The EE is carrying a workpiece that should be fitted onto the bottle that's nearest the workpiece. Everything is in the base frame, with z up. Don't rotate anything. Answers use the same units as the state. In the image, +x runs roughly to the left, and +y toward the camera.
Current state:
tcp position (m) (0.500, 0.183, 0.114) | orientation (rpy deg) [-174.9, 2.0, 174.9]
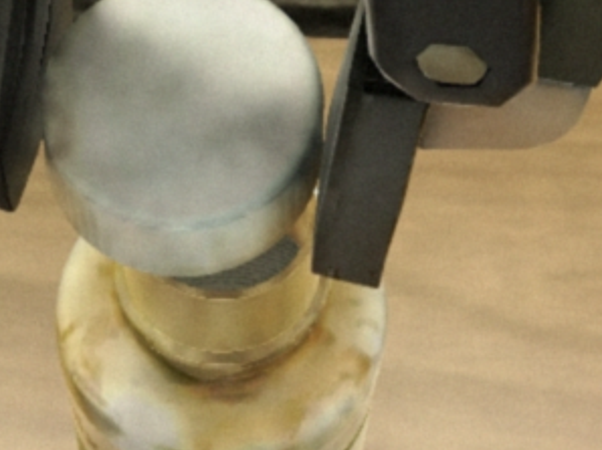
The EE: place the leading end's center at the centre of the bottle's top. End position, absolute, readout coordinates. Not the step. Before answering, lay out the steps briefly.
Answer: Now at (0.500, 0.183, 0.114)
Move by (-0.003, -0.007, -0.022)
x: 0.500 - 0.003 = 0.497
y: 0.183 - 0.007 = 0.176
z: 0.114 - 0.022 = 0.092
Answer: (0.497, 0.176, 0.092)

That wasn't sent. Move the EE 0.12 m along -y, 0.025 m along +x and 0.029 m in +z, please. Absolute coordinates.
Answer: (0.525, 0.063, 0.143)
